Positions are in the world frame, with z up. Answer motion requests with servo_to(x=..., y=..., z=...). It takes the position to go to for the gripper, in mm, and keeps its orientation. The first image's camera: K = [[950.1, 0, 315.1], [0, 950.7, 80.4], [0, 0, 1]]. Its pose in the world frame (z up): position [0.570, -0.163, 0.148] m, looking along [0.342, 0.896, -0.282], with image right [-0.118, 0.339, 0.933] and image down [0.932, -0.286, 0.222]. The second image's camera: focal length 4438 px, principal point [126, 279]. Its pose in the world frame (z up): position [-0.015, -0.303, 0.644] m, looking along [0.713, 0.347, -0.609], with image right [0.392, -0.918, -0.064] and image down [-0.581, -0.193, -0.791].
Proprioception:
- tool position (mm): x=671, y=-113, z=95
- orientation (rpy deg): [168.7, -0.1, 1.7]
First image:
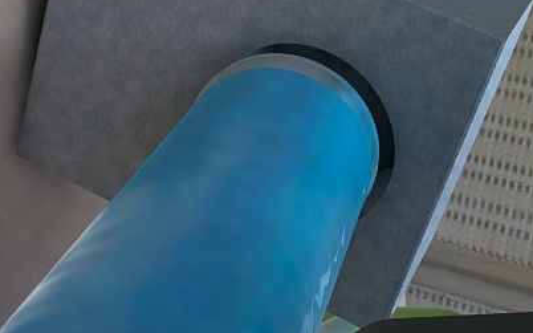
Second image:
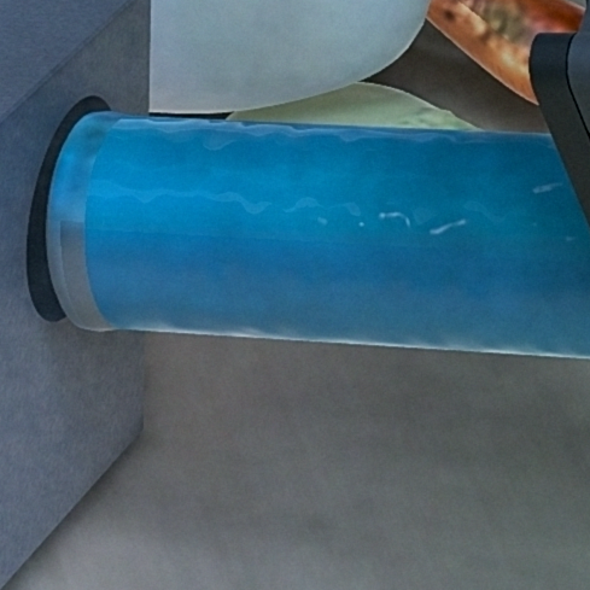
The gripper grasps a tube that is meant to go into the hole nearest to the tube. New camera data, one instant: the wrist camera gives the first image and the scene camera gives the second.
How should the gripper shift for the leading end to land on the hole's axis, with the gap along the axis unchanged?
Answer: servo_to(x=671, y=-113, z=97)
